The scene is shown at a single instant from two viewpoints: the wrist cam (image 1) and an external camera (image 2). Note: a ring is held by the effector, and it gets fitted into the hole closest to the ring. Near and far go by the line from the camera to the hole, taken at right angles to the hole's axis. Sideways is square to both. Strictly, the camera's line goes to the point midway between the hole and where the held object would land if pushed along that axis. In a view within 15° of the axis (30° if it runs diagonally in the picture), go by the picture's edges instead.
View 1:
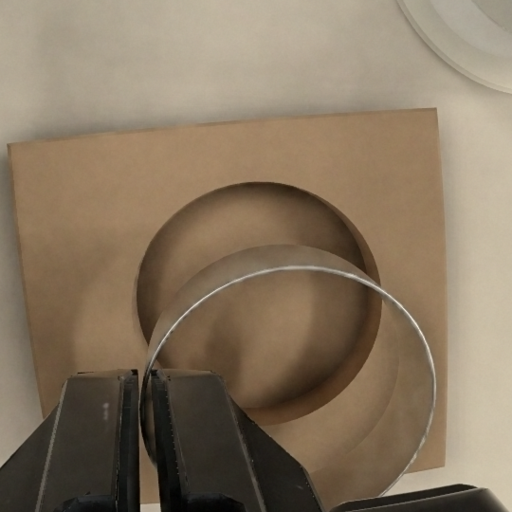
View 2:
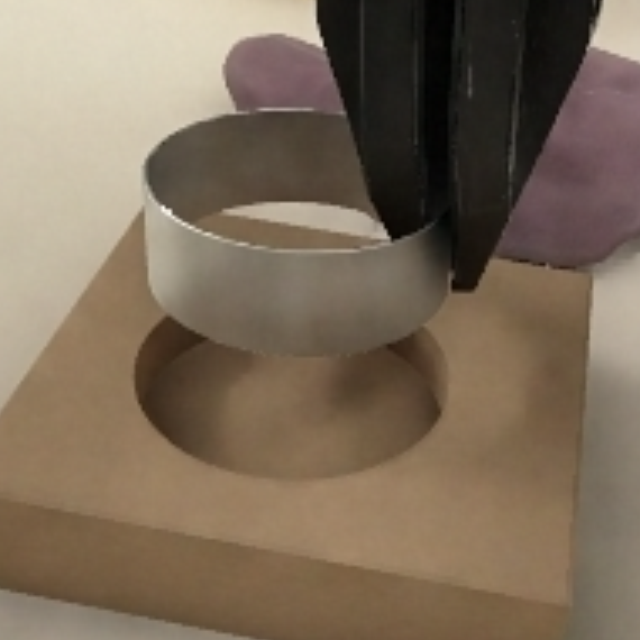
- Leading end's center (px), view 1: [277, 372]
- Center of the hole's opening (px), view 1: [259, 309]
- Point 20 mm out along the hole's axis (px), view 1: [270, 337]
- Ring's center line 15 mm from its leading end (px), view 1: [290, 407]
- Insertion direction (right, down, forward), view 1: [-0.03, -0.08, 1.00]
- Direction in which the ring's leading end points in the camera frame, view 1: [-0.05, -0.14, 0.99]
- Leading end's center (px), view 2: [300, 271]
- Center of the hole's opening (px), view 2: [294, 368]
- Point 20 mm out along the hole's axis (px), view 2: [297, 265]
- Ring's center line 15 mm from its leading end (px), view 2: [303, 186]
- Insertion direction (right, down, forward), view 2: [-0.08, 0.77, 0.64]
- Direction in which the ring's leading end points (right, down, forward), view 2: [-0.08, 0.80, 0.59]
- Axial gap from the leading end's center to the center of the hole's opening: 13 mm
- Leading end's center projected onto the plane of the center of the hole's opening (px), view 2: [298, 333]
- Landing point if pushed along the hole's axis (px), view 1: [269, 351]

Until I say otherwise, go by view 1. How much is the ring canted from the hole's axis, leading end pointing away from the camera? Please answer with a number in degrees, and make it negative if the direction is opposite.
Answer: -3.4

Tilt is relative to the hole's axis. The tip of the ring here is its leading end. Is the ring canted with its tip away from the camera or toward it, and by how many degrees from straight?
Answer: Tip toward the camera, 3.4°

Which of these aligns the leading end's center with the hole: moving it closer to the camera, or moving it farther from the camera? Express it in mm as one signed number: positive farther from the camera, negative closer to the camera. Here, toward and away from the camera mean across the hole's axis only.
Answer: -9

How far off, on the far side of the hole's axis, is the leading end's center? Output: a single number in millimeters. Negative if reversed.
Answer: 9

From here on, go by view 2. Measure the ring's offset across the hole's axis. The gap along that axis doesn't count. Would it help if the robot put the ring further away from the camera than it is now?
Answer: No
